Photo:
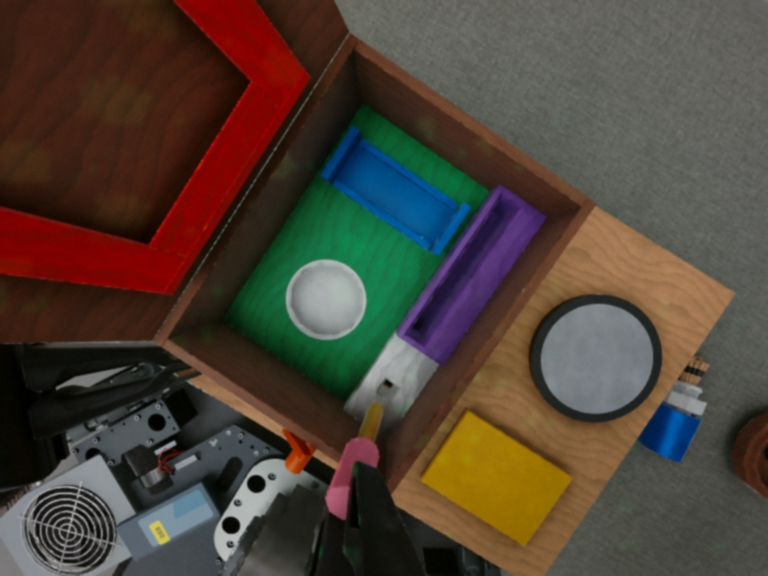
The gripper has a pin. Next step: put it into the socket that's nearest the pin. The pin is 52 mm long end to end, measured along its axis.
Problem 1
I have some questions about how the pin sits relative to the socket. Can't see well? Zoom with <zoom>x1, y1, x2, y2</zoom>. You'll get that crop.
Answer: <zoom>300, 340, 420, 460</zoom>
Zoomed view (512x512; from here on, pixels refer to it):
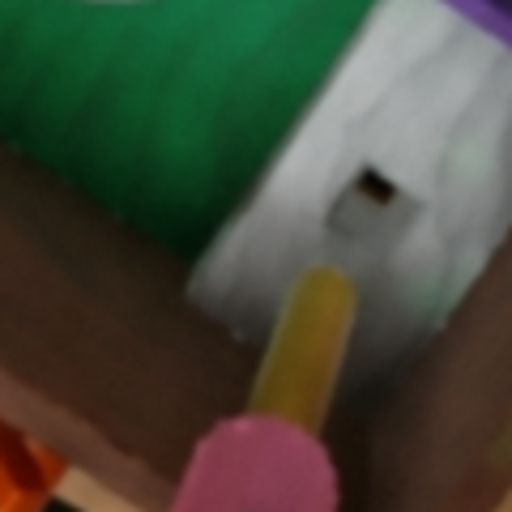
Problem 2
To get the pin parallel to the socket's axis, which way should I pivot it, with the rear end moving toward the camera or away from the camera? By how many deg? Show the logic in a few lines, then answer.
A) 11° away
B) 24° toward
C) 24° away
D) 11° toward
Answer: Leading end at (329, 280)
30 mm back along its center line: (263, 482)
If it were straight, that would be at (316, 421)
The difference has a component of 68.2 px away from the camera
At about 12.47 px/mm, that's 68.2 / 12.47 = 5.5 mm
Its rear end leans asin(5.5 / 30) = 11° that way, so its leading end points toward the camera
Answer: D
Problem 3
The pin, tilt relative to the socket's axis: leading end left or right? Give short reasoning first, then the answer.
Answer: Leading end at (329, 280)
30 mm back along its center line: (263, 482)
If it were straight, that would be at (316, 421)
The difference has a component of 51.1 px left
At about 12.84 px/mm, that's 51.1 / 12.84 = 4.0 mm
Its rear end leans asin(4.0 / 30) = 8° that way, so its leading end points right
Answer: right
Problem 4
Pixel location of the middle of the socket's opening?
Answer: (376, 213)
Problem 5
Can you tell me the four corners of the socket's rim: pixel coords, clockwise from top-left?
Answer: (366, 161), (429, 203), (387, 265), (324, 223)
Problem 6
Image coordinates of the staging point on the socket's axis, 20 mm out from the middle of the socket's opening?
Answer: (376, 280)
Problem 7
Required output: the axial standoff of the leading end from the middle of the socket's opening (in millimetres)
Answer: 21.9 mm
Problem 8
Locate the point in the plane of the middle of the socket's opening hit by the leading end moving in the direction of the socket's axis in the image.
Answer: (335, 206)
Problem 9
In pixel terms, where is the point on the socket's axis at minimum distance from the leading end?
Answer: (376, 288)
